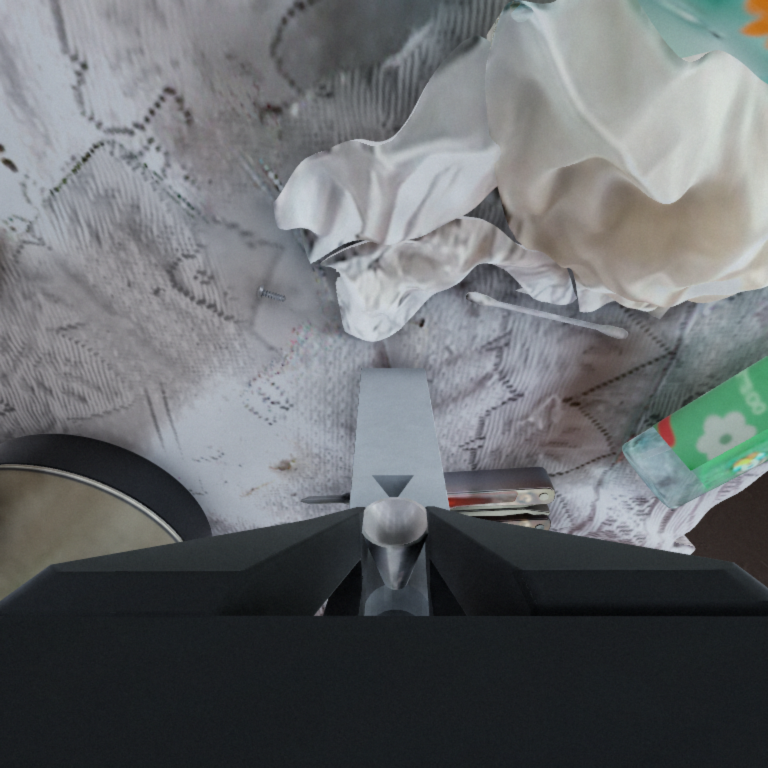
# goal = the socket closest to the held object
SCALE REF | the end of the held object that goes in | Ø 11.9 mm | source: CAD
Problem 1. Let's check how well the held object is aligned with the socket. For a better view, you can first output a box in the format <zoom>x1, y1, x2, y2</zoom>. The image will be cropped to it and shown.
<zoom>290, 500, 480, 690</zoom>
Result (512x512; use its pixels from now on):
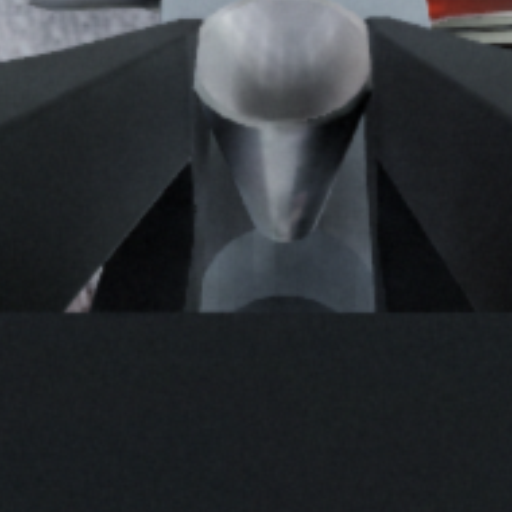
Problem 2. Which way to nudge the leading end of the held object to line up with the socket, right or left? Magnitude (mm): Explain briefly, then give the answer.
Leading end at (284, 217), socket at (289, 307)
Gap along the axis ≈ 4.6 mm
Pushed straight in, it lands at (284, 249)
Its miss has a component of 6.7 px left
Scale that way ≈ 11.26 px/mm
Offset = 6.7 / 11.26 = 0.6 mm
Answer: 0.6 mm right
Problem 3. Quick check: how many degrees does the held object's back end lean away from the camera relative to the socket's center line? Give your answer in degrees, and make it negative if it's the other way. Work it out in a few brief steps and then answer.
If it were straight, the held object would be seen about 35° from end-on
It's seen about 40° from end-on
Its back end leans 40 - 35 = 5° away from the camera, so its leading end points toward the camera
Answer: 5
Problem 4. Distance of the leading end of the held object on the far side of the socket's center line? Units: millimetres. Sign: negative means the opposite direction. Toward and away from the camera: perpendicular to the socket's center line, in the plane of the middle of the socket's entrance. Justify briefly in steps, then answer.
Leading end at (284, 217), socket at (289, 307)
Gap along the axis ≈ 4.6 mm
Pushed straight in, it lands at (284, 249)
Its miss has a component of 58.0 px away from the camera
Scale that way ≈ 10.64 px/mm
Offset = 58.0 / 10.64 = 5.5 mm
Answer: 5.5
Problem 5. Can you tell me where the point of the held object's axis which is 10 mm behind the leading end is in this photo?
(285, 133)
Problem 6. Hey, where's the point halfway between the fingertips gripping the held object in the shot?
(286, 87)
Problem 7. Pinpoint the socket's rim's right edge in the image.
(382, 312)
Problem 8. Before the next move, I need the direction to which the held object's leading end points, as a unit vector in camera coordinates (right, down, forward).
[0.01, 0.91, 0.43]
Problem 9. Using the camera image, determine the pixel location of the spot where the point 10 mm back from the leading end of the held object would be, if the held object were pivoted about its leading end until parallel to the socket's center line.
(286, 143)
